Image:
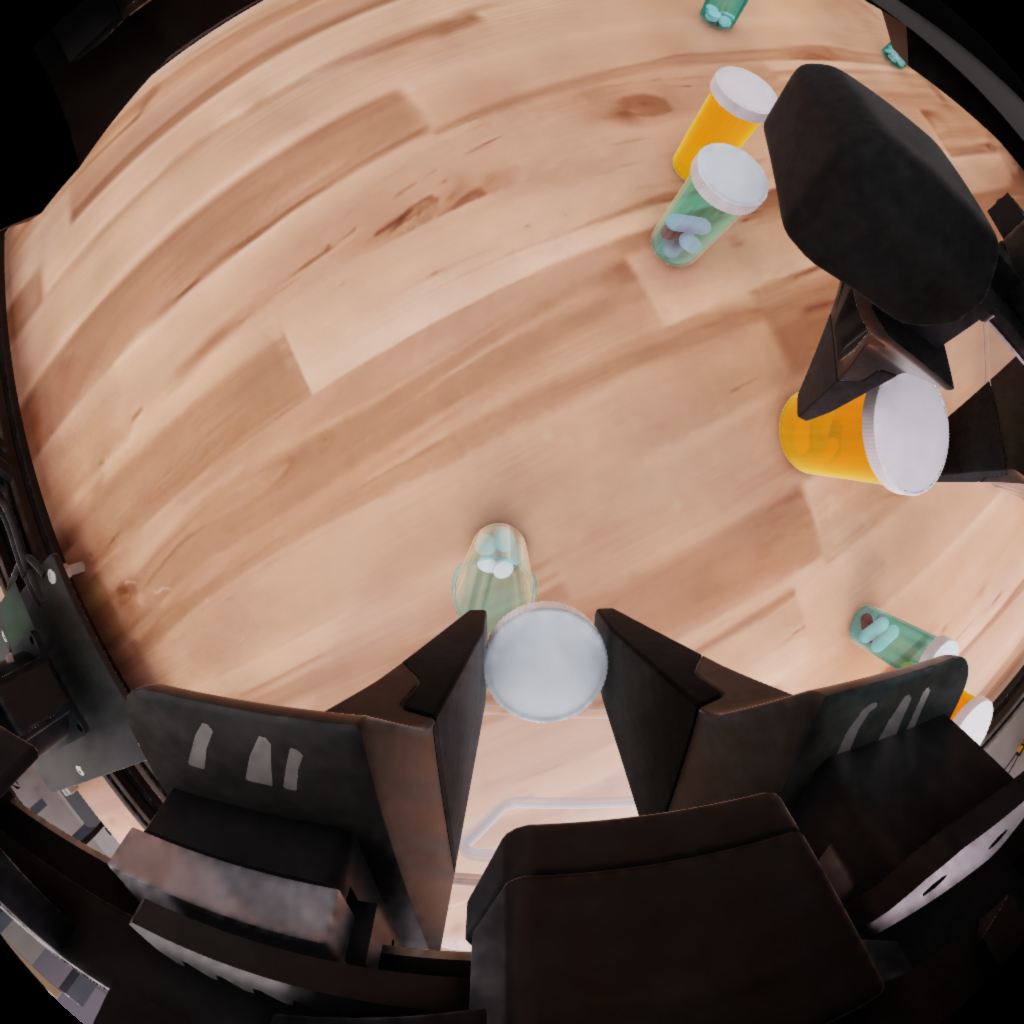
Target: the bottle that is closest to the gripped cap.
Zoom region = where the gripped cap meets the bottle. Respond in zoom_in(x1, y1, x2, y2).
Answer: zoom_in(400, 490, 640, 730)
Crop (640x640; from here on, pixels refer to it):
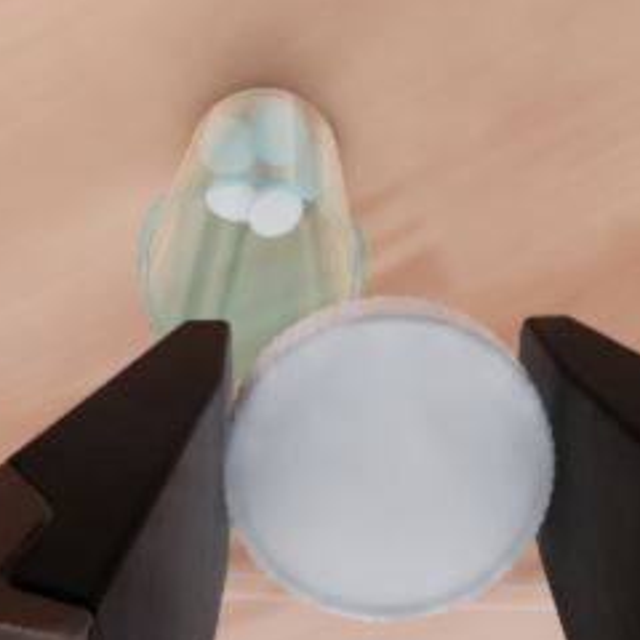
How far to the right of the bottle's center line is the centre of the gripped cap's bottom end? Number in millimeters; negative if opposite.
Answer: 11.9
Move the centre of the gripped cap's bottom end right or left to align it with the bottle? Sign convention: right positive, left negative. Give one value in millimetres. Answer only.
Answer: -11.9
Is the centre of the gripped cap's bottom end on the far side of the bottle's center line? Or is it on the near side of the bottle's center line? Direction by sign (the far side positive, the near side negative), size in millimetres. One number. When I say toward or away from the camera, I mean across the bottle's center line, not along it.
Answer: 5.8
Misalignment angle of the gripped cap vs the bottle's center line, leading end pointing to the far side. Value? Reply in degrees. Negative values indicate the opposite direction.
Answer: 6
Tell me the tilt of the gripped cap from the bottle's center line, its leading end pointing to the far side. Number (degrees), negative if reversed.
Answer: 6
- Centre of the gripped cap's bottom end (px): (385, 448)
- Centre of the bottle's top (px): (249, 283)
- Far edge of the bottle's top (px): (254, 386)
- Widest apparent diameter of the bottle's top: 222 px
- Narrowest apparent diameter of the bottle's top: 208 px
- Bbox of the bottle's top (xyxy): [140, 176, 360, 385]
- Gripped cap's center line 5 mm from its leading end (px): (389, 468)
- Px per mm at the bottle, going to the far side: 9.2
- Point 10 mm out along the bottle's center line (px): (246, 315)
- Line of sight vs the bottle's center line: 18°
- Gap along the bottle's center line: 28.2 mm
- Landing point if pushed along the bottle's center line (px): (366, 332)
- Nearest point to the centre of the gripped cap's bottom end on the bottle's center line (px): (237, 389)
